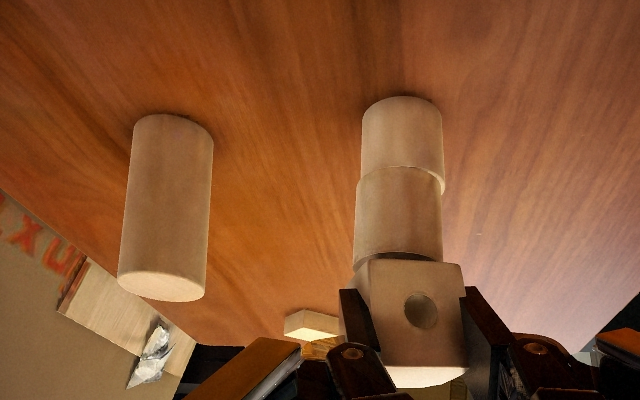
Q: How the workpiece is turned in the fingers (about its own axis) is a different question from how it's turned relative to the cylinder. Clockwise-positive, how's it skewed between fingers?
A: +12°
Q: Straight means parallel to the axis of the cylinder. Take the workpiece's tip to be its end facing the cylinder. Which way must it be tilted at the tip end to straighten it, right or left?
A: right
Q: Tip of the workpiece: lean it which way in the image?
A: Right
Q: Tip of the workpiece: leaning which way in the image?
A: Left
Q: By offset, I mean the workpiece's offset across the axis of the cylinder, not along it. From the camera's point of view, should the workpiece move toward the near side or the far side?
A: Toward the far side.
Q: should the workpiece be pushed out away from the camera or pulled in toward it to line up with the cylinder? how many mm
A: pushed out away from the camera, 3.0 mm
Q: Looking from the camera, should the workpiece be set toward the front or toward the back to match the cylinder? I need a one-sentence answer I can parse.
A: It should be set toward the back.
